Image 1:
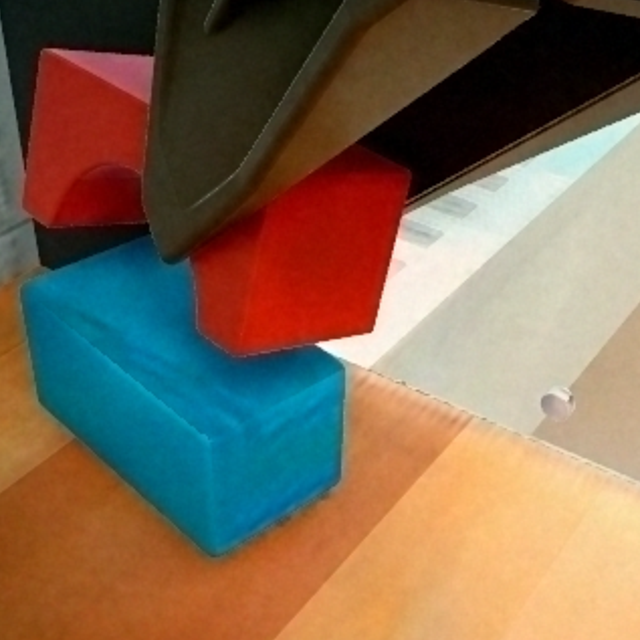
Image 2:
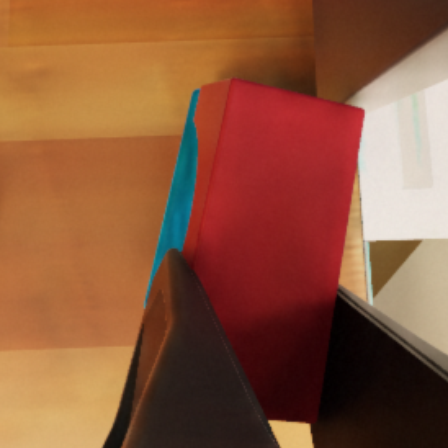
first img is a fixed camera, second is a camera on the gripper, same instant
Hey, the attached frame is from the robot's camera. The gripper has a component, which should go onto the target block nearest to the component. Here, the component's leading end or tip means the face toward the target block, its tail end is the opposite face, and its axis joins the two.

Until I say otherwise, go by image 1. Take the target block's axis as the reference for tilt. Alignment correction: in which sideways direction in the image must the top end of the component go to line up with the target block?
Left
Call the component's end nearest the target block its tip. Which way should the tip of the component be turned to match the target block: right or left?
Right
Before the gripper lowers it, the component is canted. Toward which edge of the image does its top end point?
Right
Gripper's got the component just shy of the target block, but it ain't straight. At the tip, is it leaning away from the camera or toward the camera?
Toward
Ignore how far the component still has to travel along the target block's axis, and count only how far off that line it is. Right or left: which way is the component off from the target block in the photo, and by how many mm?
Right, 3.1 mm
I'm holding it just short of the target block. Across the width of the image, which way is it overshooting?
To the right.
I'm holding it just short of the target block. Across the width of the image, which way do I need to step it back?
To the left.
